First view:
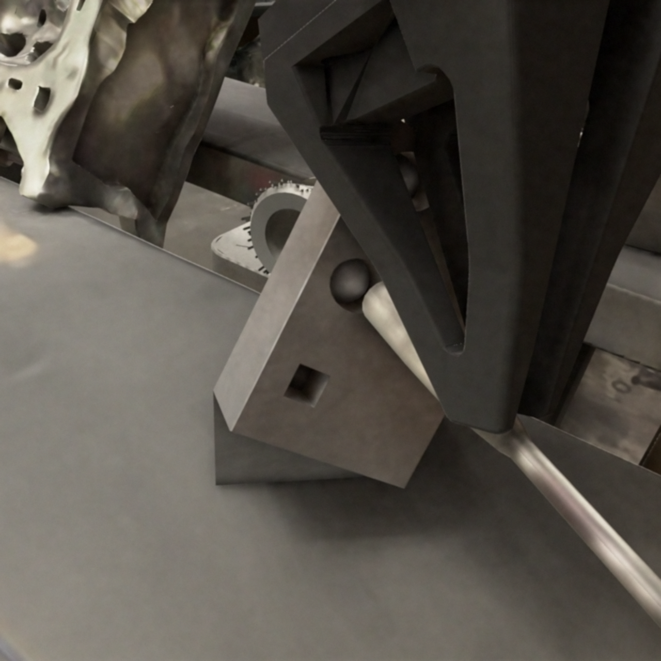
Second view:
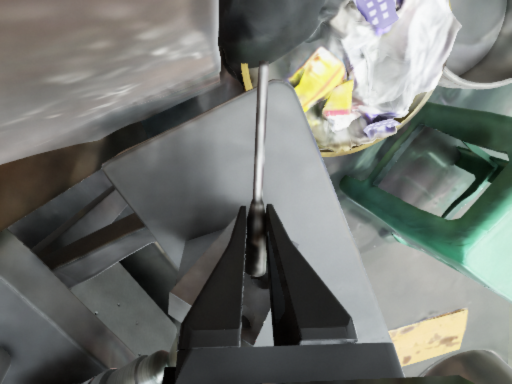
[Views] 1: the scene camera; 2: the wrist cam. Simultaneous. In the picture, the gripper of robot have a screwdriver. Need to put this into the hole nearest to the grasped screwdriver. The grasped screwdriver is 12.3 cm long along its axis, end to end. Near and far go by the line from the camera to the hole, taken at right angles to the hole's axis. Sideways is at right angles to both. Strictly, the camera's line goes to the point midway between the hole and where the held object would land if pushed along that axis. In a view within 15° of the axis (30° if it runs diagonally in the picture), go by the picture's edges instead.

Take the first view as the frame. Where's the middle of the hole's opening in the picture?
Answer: (358, 286)
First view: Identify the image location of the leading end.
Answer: (385, 300)
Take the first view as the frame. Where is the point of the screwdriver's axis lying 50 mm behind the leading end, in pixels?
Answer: (522, 451)
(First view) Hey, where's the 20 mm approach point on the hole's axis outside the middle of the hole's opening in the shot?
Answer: (393, 307)
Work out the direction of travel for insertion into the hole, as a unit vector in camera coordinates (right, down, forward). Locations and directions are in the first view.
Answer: [-0.33, -0.29, 0.90]
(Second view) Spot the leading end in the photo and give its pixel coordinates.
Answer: (254, 270)
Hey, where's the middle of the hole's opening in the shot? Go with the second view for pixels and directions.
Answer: (261, 279)
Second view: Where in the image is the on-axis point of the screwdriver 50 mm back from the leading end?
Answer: (257, 198)
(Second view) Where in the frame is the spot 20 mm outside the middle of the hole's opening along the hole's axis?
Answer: (269, 260)
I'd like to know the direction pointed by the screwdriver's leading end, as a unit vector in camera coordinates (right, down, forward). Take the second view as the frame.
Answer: [-0.05, 0.96, 0.29]
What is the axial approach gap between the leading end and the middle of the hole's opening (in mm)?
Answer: 3.6 mm
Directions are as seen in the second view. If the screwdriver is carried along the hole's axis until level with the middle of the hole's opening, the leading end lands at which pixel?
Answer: (253, 274)
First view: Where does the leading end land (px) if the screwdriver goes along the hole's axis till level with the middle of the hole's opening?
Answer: (379, 296)
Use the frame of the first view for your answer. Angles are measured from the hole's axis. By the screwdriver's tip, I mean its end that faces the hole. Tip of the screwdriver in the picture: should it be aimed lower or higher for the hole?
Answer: lower
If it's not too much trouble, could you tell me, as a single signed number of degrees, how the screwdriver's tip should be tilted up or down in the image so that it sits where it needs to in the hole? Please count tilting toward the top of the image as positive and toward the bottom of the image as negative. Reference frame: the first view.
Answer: -13°
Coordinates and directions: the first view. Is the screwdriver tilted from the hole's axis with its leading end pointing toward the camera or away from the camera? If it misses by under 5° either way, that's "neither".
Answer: toward
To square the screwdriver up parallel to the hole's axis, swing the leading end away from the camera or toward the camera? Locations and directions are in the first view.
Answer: away
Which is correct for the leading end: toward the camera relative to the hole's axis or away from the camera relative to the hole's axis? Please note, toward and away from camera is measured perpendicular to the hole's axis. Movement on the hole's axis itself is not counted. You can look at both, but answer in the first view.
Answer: away
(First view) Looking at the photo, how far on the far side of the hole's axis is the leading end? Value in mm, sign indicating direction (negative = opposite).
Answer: 6.6
